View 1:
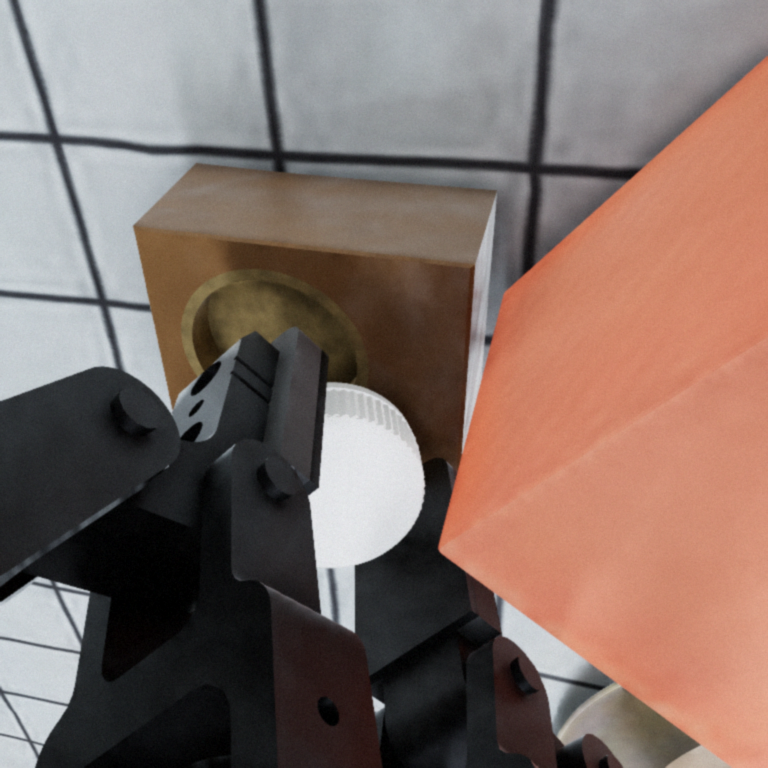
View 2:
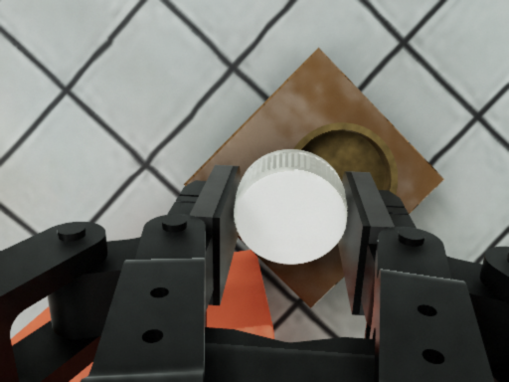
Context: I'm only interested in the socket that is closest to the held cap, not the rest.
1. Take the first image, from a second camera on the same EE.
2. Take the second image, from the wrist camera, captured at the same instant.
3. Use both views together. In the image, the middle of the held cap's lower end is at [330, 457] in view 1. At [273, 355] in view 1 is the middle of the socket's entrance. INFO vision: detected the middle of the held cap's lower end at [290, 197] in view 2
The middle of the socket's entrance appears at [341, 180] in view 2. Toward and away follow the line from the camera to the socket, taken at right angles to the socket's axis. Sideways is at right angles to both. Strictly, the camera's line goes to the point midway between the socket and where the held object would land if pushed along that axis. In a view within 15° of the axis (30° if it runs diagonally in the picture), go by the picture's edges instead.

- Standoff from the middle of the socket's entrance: 13.8 mm

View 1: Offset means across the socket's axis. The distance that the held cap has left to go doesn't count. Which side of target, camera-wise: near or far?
Far.

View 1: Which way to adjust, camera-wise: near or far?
Near.
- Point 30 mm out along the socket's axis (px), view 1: [207, 469]
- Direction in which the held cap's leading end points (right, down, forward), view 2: [0.07, -0.46, 0.88]
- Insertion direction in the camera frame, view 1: [0.23, -0.60, 0.76]
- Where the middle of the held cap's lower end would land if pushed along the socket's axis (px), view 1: [351, 407]
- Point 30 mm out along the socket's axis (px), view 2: [365, 192]

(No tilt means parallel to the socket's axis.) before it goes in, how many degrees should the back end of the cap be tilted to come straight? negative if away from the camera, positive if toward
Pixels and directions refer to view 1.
-18°
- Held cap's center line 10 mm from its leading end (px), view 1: [333, 491]
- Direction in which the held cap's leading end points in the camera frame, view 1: [-0.10, -0.46, 0.88]

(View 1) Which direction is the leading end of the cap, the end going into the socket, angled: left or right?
left

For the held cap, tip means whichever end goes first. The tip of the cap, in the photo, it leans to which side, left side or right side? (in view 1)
left
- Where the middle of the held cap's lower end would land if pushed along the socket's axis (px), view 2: [286, 191]
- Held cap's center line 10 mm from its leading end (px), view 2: [290, 215]

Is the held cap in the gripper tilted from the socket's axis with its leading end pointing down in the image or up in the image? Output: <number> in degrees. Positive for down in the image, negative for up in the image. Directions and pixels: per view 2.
-21

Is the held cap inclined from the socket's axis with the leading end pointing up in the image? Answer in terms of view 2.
Yes

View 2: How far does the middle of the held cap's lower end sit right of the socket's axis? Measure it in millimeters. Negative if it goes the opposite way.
-16.7
